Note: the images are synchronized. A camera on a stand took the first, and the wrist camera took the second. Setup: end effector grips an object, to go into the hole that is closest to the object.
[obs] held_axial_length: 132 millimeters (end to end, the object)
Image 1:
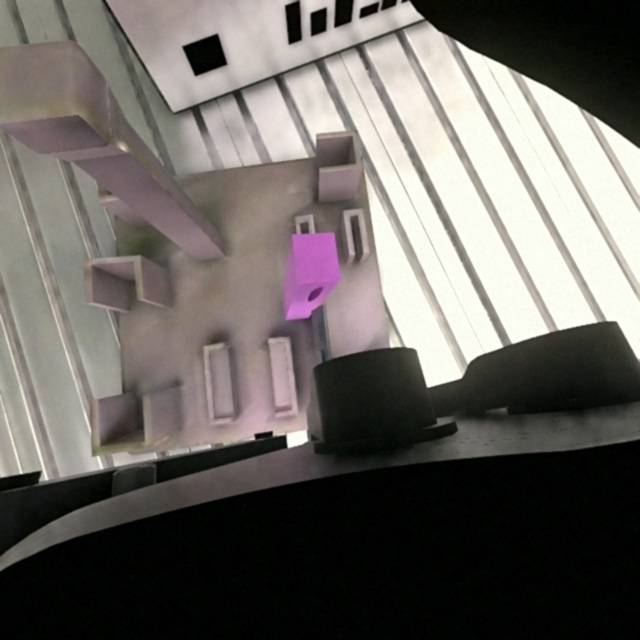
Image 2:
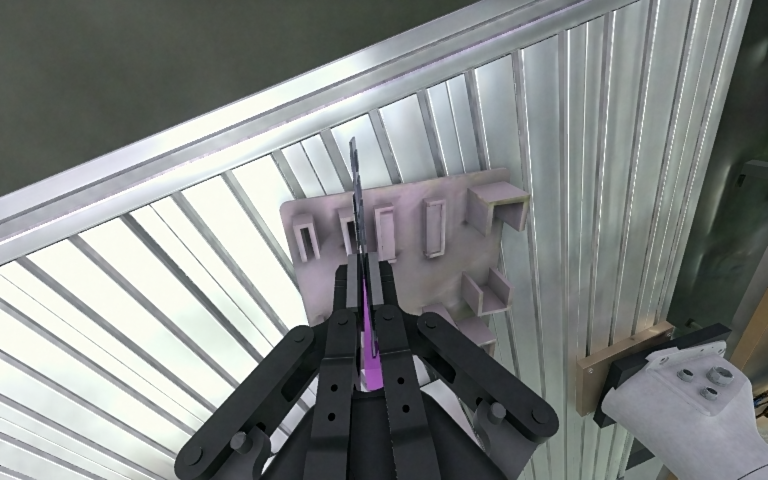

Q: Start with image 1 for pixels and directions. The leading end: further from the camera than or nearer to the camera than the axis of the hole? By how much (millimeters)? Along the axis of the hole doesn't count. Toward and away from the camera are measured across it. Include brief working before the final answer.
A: Image 1: leading end at (317, 307), hole at (314, 295)
Image 2: leading end at (374, 339), hole at (374, 340)
Let g be the gap along the axis, d the offset away from image 1's camera, and s the offset to the right in image 1
s ≈ 0.7 mm
In image 1 it looks 6.1 mm out along the axis: 0.98 g + 0.21 d = 6.1
In image 2 it looks 0.5 mm out along the axis: 0.67 g + 0.74 d - 0.09 s = 0.5
Solving: g = 7.5 mm, d = -6.0 mm
Answer: 6.0 mm nearer
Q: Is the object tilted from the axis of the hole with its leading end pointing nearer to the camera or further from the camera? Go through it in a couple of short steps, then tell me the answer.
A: If it were straight, the object would be seen about 81° from end-on
It's seen about 85° from end-on
Its rear end leans 85 - 81 = 4° further from the camera, so its leading end points nearer to the camera
Answer: Nearer
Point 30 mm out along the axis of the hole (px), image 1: (321, 355)
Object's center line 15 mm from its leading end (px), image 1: (320, 339)
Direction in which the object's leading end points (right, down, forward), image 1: [-0.10, -0.99, 0.04]
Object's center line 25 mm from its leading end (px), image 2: (371, 310)
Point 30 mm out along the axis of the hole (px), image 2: (370, 309)
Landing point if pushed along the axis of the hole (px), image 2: (375, 347)
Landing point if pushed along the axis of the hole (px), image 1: (315, 292)
